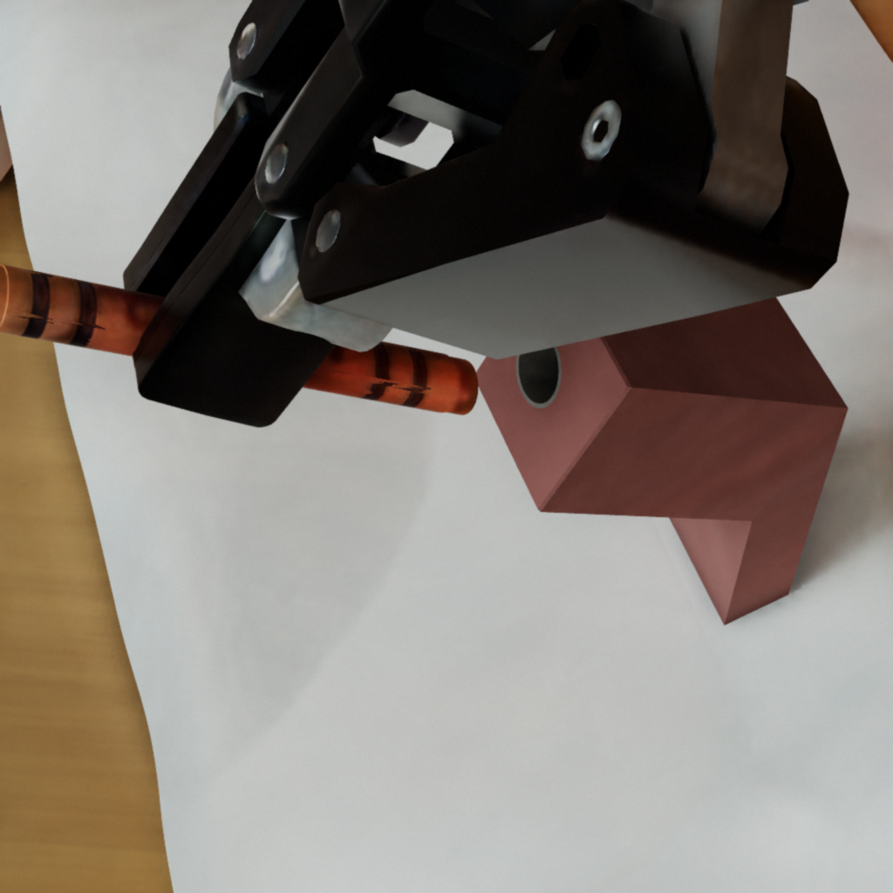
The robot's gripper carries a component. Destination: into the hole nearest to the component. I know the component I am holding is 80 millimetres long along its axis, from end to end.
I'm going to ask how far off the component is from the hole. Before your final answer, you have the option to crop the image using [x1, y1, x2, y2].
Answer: [210, 140, 680, 610]
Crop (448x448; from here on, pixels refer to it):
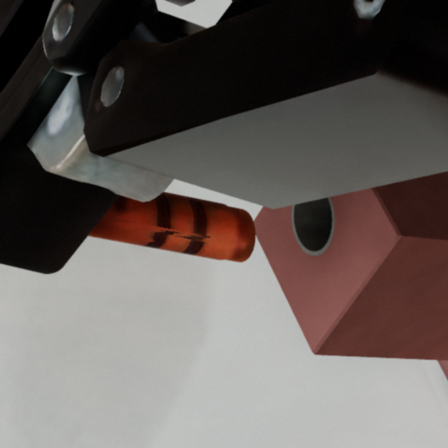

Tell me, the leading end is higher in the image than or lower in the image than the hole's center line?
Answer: Lower

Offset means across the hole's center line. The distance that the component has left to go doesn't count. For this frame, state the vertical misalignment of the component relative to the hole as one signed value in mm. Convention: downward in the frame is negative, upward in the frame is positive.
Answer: -4.2 mm

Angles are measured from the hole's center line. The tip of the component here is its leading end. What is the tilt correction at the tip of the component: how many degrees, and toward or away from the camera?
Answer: 5° away from the camera

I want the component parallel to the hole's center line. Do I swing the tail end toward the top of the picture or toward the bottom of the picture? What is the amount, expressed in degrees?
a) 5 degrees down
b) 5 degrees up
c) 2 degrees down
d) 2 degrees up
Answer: a

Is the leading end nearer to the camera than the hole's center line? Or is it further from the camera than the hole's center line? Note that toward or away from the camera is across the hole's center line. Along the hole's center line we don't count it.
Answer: Nearer
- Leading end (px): (244, 236)
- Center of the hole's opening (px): (312, 217)
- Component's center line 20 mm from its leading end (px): (134, 215)
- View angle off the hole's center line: 54 degrees
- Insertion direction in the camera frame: [0.83, 0.06, 0.55]
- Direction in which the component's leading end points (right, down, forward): [0.86, 0.15, 0.48]
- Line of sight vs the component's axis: 61 degrees
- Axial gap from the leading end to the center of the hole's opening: 18.7 mm
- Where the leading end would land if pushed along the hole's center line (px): (335, 244)
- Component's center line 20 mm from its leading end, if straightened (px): (138, 226)
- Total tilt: 7 degrees
